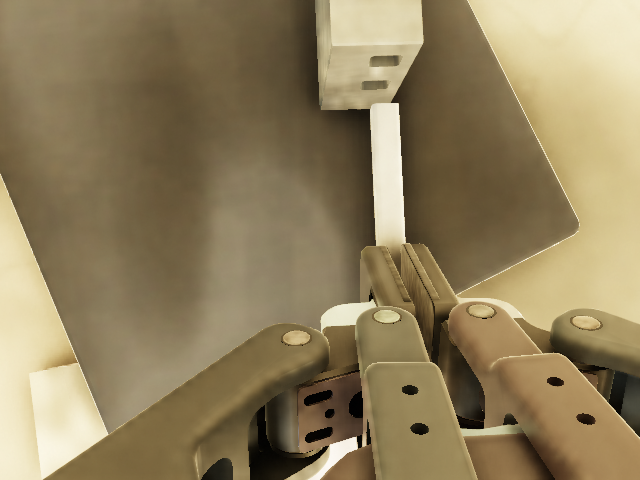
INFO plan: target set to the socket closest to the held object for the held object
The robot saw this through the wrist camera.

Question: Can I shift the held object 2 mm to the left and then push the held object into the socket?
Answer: Yes. It's already straight, so go ahead.
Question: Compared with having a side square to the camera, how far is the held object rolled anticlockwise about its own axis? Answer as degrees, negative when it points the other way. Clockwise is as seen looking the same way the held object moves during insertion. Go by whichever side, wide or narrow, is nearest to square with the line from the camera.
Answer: -9
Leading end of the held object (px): (384, 107)
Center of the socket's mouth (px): (374, 85)
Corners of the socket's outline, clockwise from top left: (362, 80), (391, 80), (386, 89), (358, 89)
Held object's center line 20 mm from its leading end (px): (387, 181)
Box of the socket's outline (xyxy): [358, 80, 391, 89]
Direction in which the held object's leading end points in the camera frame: [-0.04, -1.00, 0.09]
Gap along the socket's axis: 6 mm
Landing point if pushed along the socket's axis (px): (382, 84)
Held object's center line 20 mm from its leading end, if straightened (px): (387, 181)
